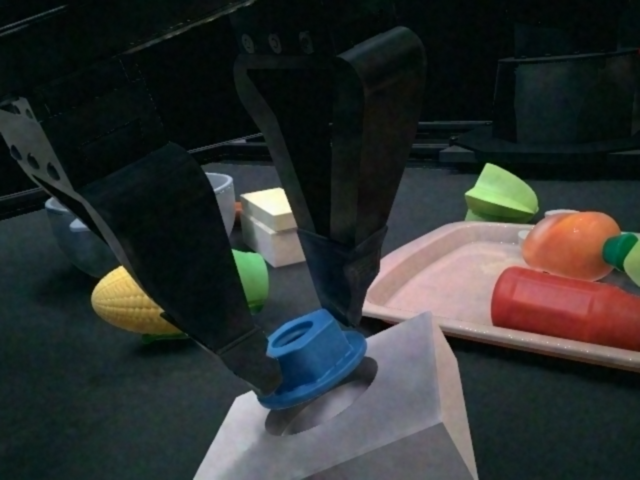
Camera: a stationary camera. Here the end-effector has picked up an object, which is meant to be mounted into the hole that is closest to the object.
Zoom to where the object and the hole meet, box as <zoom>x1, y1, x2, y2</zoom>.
<zoom>220, 270, 420, 470</zoom>
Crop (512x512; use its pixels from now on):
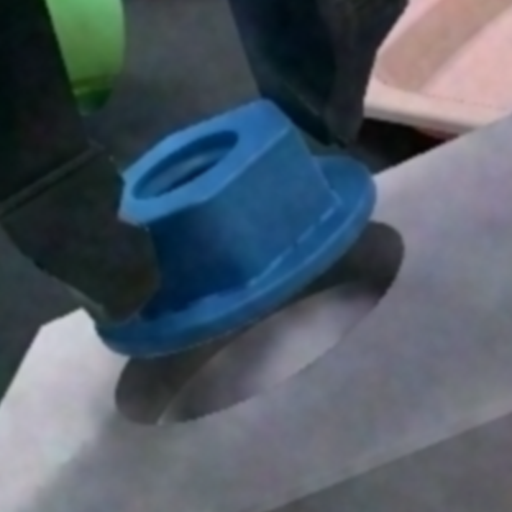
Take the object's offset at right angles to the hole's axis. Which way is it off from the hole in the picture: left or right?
Right
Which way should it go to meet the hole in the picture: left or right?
Left
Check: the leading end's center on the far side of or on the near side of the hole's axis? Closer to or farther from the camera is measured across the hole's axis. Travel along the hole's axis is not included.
far side
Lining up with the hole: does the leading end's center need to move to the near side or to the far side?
near side
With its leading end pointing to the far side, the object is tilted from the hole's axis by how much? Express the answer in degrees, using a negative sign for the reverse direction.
+1
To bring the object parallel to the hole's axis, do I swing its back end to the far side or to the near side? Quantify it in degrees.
far side, 1 deg
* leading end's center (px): [239, 260]
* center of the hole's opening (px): [258, 316]
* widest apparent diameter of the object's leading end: 316 px
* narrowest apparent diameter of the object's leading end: 111 px
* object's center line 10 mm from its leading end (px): [196, 183]
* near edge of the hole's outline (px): [291, 375]
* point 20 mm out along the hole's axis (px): [167, 160]
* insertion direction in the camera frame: [0.48, 0.86, 0.16]
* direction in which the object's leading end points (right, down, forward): [0.47, 0.86, 0.18]
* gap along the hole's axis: 5.2 mm
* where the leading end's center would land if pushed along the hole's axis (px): [262, 299]
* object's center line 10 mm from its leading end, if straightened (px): [195, 183]
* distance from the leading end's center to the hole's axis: 3.8 mm
